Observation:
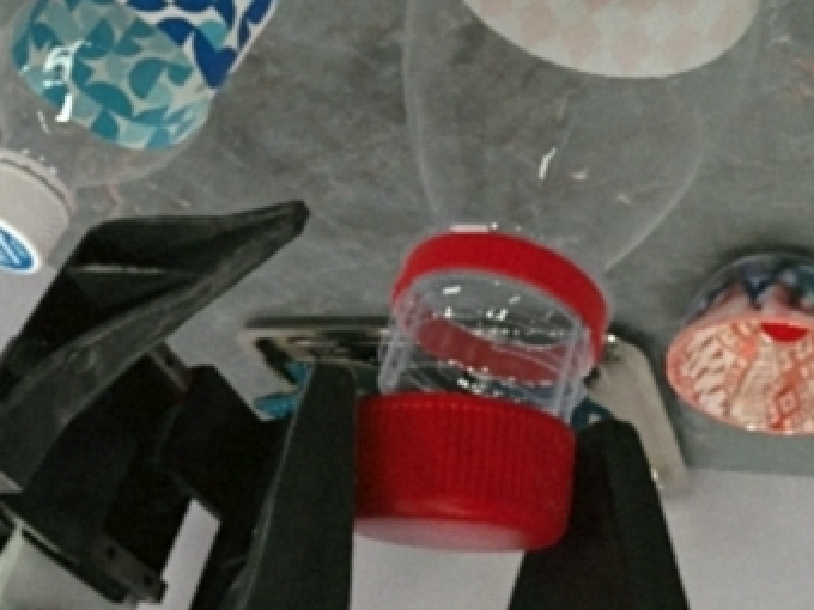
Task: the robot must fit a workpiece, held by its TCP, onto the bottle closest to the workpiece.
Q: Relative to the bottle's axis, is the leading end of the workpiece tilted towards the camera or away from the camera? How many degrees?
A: towards, 4°

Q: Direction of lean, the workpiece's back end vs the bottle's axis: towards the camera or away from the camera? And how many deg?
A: away, 4°

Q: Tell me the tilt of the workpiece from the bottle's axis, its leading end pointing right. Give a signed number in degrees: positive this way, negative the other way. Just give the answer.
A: -12

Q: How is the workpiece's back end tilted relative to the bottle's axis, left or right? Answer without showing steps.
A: right

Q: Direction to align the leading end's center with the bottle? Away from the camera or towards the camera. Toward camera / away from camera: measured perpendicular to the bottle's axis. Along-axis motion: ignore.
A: away
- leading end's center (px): [455, 432]
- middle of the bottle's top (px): [470, 410]
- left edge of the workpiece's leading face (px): [336, 421]
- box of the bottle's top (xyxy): [378, 359, 566, 452]
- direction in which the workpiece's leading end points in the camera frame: [0.09, -0.96, 0.26]
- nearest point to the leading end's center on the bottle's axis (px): [462, 440]
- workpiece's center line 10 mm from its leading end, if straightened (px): [431, 509]
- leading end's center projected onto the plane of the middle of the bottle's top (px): [464, 402]
